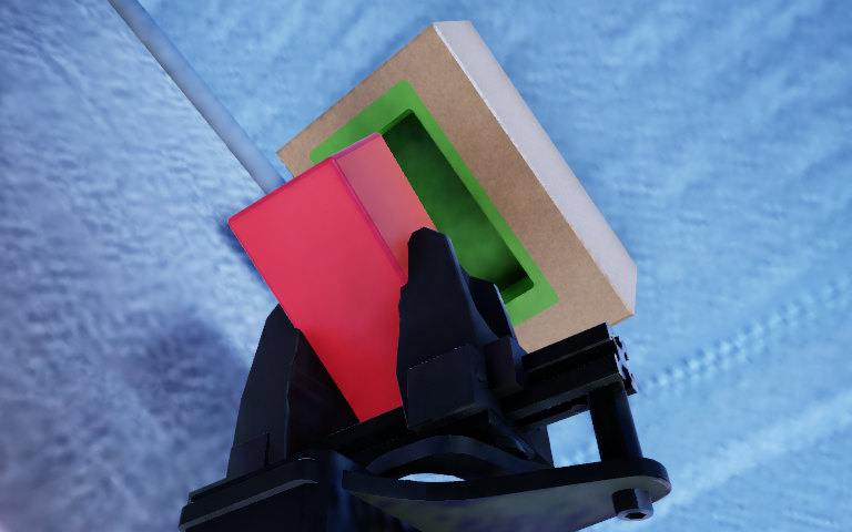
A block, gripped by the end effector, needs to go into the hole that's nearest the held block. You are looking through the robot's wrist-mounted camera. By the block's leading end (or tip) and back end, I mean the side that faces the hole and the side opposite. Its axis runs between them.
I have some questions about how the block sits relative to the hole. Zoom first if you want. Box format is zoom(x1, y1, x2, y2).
zoom(220, 30, 640, 450)
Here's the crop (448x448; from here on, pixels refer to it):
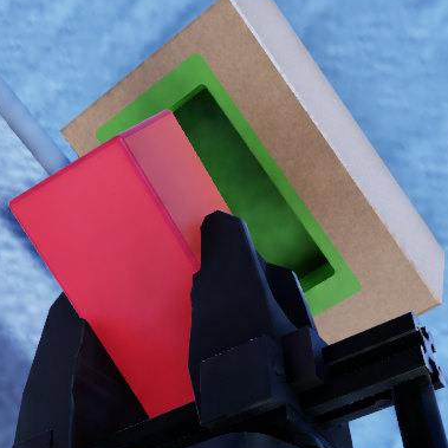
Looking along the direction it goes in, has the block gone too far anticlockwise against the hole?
No
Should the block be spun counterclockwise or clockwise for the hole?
Counterclockwise
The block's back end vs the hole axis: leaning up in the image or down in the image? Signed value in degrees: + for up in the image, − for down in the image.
-1
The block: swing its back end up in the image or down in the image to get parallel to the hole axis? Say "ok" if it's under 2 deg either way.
ok
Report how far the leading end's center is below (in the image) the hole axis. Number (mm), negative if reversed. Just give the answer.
1.6
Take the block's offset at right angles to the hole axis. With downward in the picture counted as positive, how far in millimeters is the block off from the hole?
+1.6 mm
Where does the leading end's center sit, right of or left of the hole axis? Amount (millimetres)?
left, 1.3 mm
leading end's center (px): (186, 249)
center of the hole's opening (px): (226, 209)
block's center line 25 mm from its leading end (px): (148, 291)
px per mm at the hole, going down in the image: 3.6
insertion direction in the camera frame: [0.28, -0.32, 0.91]
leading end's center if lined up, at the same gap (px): (191, 243)
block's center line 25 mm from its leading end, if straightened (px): (147, 288)
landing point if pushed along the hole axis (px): (221, 214)
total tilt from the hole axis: 1 deg
